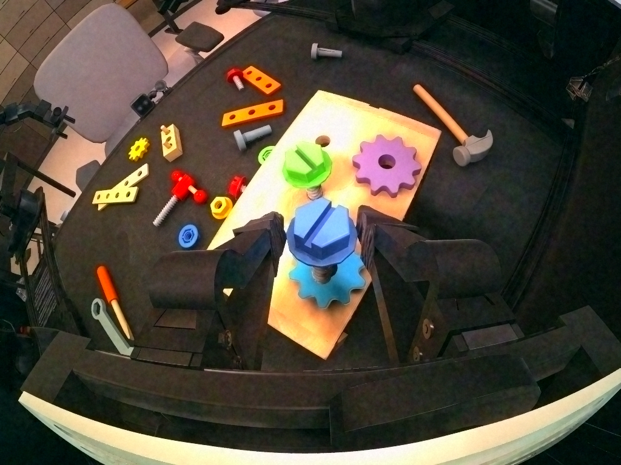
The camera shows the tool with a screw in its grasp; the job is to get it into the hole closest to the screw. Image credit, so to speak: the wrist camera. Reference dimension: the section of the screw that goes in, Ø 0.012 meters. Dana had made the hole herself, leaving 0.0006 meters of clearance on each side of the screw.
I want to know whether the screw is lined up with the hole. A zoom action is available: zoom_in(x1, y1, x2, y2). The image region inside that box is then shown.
zoom_in(280, 230, 380, 330)
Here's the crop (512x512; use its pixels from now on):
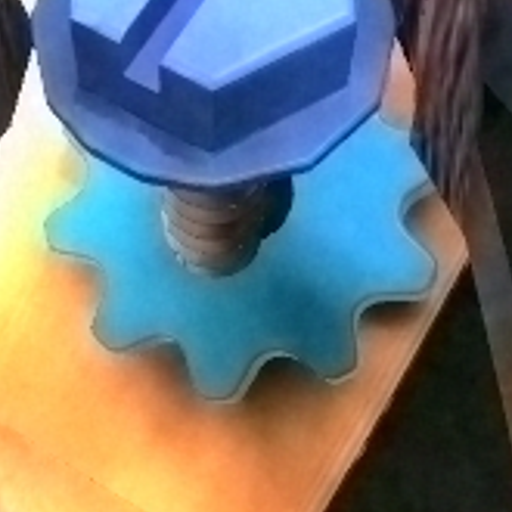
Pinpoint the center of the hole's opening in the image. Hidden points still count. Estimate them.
[243, 193]
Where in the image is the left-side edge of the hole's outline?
[192, 196]
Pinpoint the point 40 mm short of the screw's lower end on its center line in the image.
[218, 68]
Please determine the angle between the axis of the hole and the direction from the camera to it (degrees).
13°
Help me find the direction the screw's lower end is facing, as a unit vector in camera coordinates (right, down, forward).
[0.03, 0.55, 0.83]
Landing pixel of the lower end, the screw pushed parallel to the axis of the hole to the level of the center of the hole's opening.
[229, 252]
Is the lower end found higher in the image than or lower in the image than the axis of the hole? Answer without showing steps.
lower
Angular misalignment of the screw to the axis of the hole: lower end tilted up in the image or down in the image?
down
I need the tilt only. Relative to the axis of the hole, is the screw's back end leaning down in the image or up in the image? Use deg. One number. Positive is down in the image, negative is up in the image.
-15
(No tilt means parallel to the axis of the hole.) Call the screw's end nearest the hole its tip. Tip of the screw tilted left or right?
Left
